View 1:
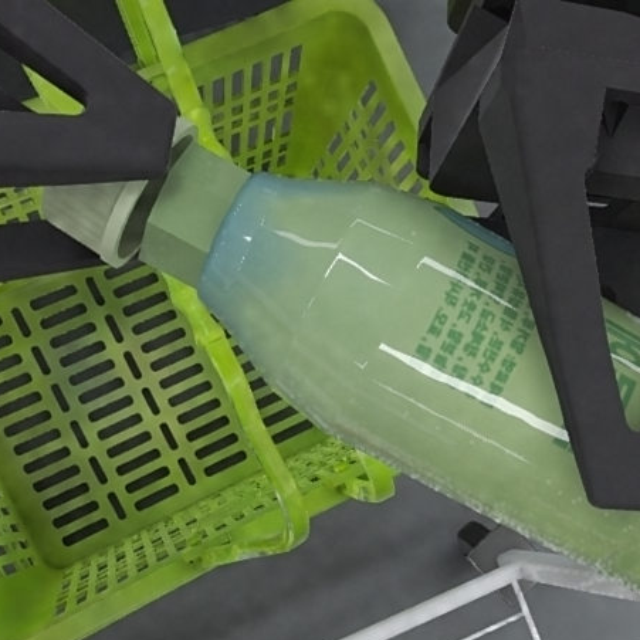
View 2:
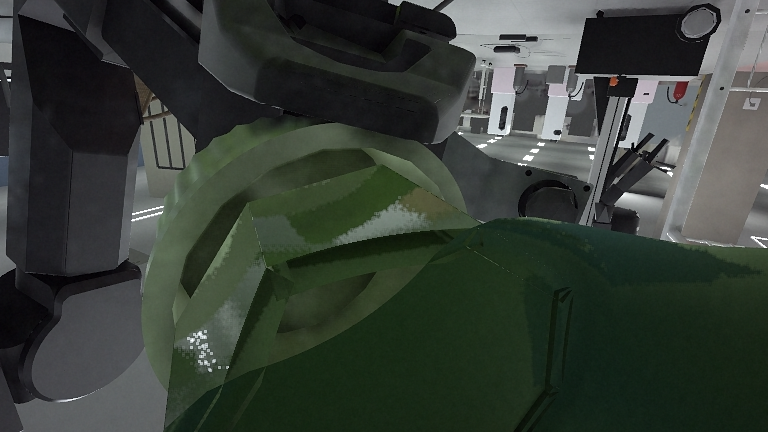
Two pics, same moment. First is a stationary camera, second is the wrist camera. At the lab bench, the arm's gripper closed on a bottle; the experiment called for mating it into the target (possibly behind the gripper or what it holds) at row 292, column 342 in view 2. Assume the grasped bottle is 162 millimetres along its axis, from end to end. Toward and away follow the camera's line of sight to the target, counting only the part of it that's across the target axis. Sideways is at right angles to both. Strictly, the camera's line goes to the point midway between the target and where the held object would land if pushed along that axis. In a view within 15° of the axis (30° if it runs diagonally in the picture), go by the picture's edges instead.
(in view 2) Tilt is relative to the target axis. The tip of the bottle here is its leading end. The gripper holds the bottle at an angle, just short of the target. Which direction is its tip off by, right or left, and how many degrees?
Right, 5 degrees
